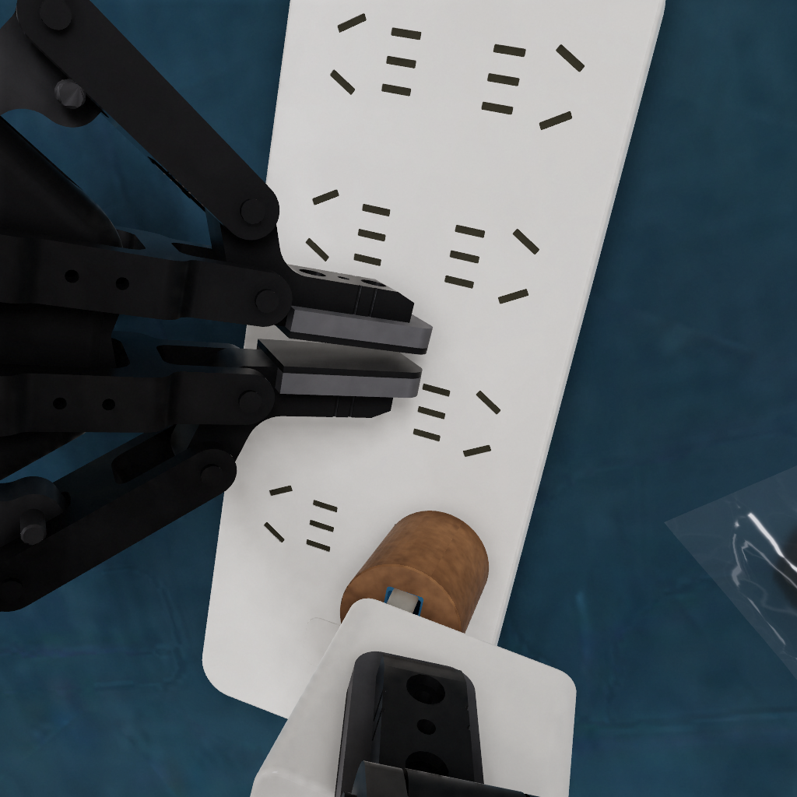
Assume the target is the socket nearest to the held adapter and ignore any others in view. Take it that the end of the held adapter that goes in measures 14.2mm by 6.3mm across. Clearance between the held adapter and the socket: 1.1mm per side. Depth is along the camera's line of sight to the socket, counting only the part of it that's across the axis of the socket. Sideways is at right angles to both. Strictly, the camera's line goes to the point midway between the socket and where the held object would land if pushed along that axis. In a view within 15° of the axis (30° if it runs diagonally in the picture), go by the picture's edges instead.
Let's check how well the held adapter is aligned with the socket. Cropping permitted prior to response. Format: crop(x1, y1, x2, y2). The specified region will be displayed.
crop(280, 530, 450, 700)
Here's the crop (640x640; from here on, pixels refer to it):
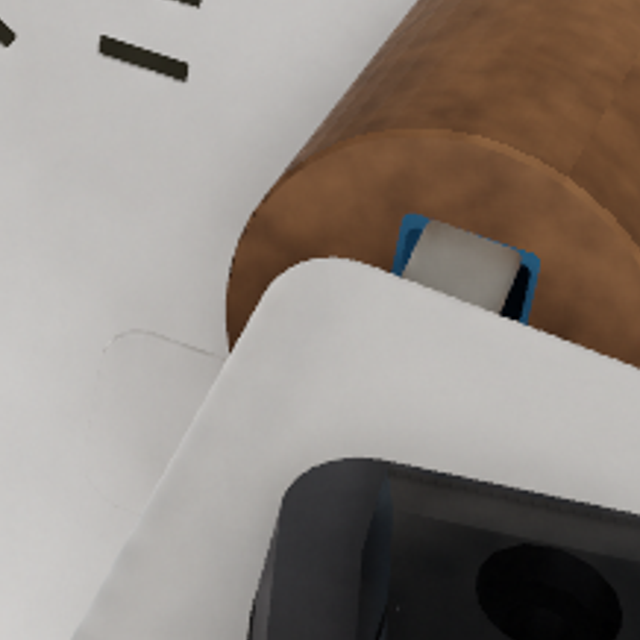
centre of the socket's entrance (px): [446, 355]
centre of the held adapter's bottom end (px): [450, 322]
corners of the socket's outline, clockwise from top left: [408, 225], [532, 267], [483, 483], [363, 439]
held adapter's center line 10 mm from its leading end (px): [407, 416]
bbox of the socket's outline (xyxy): [363, 225, 532, 483]
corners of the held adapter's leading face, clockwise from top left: [430, 213], [525, 249], [469, 428], [377, 392]
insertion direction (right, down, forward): [0.29, -0.23, 0.93]
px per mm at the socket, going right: 15.7
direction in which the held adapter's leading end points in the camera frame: [0.26, -0.31, 0.91]
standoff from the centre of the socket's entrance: 3.2 mm
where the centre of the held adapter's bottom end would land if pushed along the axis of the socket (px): [464, 298]
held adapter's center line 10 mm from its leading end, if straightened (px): [401, 403]
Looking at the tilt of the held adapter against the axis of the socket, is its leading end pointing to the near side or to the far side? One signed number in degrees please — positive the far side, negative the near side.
-3
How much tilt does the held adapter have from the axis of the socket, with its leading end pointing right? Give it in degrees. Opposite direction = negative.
-4
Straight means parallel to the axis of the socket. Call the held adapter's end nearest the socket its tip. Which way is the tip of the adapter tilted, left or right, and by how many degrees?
Left, 4 degrees
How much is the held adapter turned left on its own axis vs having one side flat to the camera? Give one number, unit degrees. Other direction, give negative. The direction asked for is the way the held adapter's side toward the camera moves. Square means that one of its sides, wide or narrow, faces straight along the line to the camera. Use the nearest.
6
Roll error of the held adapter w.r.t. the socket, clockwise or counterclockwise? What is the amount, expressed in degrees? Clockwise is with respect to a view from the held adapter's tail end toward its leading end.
clockwise, 4°
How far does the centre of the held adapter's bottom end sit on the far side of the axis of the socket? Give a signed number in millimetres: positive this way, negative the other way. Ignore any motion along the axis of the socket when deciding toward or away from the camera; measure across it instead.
-4.4
